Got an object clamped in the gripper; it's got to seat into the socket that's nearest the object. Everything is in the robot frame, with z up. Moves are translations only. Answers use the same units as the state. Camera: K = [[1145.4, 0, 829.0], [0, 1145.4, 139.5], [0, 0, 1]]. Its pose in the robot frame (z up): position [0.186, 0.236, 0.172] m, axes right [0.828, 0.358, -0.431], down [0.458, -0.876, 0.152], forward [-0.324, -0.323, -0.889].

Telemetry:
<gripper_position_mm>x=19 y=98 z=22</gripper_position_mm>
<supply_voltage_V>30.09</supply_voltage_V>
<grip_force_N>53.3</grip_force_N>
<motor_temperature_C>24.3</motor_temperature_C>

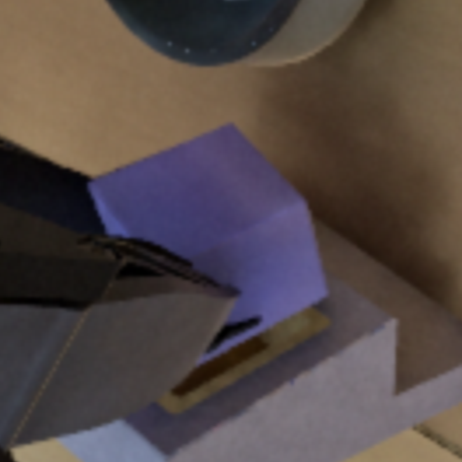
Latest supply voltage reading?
30.09 V
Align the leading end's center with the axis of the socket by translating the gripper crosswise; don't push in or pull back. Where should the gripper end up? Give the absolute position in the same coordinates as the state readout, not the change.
x=16 y=97 z=27
